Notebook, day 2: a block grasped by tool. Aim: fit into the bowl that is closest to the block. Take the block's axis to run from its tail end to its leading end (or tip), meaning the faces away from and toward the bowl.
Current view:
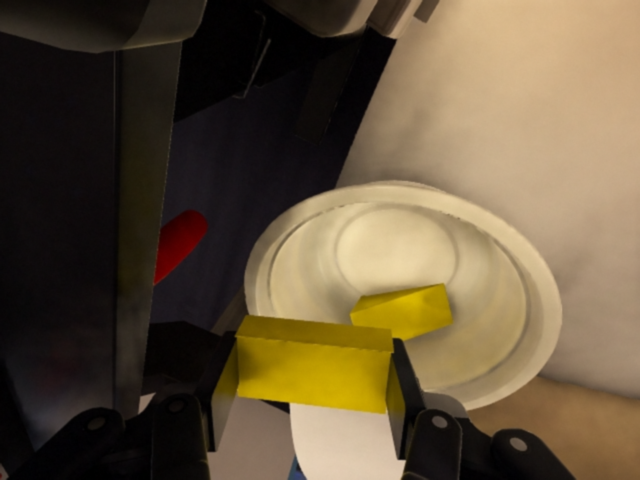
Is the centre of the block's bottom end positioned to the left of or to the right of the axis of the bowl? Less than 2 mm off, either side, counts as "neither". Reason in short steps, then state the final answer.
Leading end at [316, 351], bowl at [384, 325]
Gap along the axis ≈ 35.5 mm
Pushed straight in, it lands at [334, 294]
Its miss has a component of 55.9 px to the left
Scale that way ≈ 2.0 px/mm
Offset = 55.9 / 2.0 = 28.0 mm
Answer: left

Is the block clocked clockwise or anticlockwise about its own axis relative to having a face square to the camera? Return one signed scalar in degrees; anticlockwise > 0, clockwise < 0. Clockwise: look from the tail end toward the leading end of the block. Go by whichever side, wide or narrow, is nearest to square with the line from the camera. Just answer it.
6

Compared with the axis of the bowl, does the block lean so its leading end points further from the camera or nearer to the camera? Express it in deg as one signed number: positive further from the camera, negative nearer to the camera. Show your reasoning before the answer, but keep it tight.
If it were straight, the block would be seen about 53° from end-on
It's seen about 39° from end-on
Its tail end leans 53 - 39 = 14° nearer to the camera, so its leading end points further from the camera
Answer: 14

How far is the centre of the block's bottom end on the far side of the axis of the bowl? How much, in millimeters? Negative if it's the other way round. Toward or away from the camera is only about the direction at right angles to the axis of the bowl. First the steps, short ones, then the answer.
Leading end at [316, 351], bowl at [384, 325]
Gap along the axis ≈ 35.5 mm
Pushed straight in, it lands at [334, 294]
Its miss has a component of 17.2 px nearer to the camera
Scale that way ≈ 1.41 px/mm
Offset = 17.2 / 1.41 = 12.2 mm
Answer: -12.2

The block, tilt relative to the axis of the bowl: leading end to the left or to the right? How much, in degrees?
left, 6°

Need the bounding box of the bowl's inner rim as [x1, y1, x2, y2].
[256, 202, 541, 408]

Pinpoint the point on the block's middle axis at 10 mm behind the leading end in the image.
[313, 367]

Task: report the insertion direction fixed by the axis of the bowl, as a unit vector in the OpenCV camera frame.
[0.25, -0.54, 0.80]

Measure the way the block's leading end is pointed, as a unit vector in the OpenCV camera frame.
[0.11, -0.35, 0.93]

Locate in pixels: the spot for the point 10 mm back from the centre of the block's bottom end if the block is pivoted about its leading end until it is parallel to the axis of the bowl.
[309, 371]
